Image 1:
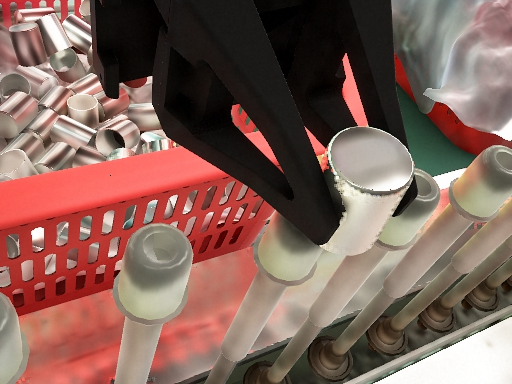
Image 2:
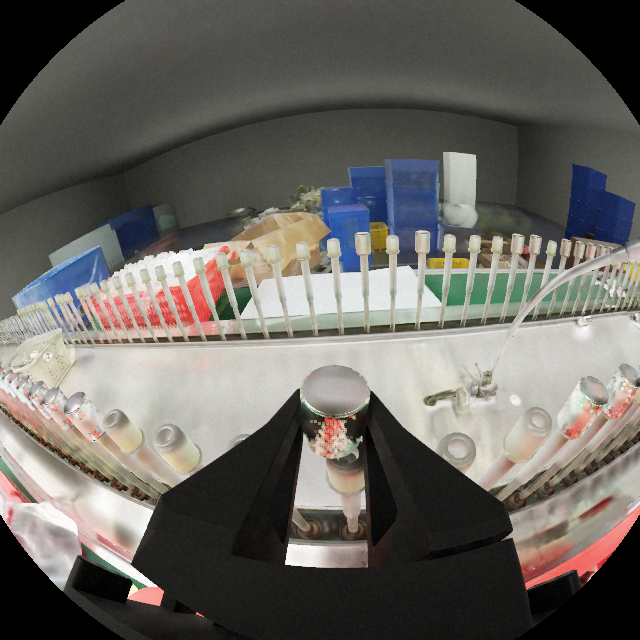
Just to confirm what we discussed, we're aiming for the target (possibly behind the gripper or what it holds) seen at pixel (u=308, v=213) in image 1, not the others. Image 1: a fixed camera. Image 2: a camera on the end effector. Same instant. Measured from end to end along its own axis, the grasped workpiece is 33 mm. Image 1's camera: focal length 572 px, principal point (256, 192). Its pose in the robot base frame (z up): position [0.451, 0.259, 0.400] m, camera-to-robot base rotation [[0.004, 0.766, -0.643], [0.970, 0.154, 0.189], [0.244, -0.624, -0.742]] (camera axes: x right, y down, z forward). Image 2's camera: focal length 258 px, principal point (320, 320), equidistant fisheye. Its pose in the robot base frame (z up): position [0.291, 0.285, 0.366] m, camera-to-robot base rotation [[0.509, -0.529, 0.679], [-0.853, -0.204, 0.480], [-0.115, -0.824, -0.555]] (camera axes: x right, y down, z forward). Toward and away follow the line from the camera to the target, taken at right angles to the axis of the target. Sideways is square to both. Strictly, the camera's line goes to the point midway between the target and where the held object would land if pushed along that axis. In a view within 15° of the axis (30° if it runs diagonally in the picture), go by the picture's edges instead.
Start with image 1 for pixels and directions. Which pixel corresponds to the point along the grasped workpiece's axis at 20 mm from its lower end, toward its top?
(359, 183)
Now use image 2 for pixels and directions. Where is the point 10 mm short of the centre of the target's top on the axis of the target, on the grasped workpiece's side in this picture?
(346, 442)
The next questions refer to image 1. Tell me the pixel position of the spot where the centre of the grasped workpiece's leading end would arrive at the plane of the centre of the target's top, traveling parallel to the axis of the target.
(336, 228)
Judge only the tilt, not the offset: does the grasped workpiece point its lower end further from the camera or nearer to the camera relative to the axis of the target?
Further
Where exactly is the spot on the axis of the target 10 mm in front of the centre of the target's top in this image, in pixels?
(318, 194)
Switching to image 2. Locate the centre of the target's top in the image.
(347, 453)
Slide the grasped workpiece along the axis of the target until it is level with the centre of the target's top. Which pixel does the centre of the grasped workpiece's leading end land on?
(333, 437)
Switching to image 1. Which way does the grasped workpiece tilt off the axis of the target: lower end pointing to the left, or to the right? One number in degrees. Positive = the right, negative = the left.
4
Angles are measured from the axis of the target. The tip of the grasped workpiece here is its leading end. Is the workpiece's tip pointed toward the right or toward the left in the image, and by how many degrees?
Toward the right, 4°
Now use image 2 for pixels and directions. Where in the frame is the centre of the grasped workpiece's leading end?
(332, 433)
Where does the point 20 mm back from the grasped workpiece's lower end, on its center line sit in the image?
(334, 408)
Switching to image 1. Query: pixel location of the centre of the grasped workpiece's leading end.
(341, 221)
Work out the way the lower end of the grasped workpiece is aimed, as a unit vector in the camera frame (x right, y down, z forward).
[-0.15, 0.60, 0.79]
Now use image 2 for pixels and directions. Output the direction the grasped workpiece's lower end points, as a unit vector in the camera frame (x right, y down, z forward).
[0.01, 0.83, 0.56]
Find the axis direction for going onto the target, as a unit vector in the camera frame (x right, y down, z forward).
[0.12, 0.82, 0.56]
